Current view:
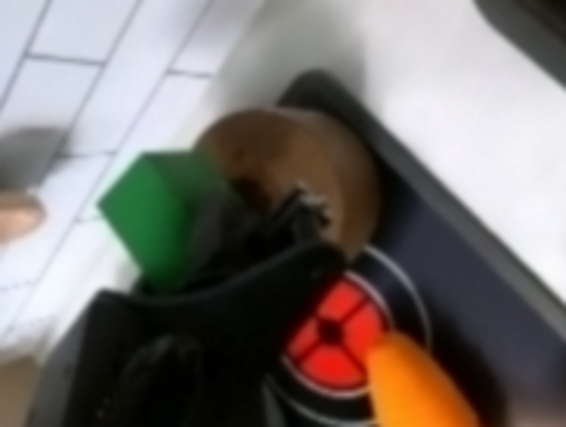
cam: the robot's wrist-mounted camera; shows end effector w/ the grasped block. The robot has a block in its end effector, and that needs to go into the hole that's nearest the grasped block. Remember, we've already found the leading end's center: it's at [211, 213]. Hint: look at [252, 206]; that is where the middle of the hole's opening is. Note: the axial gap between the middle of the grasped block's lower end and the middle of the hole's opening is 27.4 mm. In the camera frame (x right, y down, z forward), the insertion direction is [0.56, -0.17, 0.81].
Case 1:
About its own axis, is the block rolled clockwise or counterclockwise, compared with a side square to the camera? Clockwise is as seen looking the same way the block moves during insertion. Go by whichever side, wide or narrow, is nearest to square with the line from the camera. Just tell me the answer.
Counterclockwise

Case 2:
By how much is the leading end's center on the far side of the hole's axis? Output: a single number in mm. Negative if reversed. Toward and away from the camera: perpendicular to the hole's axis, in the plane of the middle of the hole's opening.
0.4

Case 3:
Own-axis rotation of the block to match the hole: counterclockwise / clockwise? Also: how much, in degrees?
Counterclockwise, 6°

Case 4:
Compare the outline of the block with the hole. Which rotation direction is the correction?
Counterclockwise
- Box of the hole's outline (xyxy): [202, 144, 307, 267]
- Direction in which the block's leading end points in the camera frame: [0.47, -0.16, 0.87]
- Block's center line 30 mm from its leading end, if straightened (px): [156, 225]
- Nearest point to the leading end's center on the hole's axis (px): [212, 216]
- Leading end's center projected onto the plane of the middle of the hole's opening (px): [250, 203]
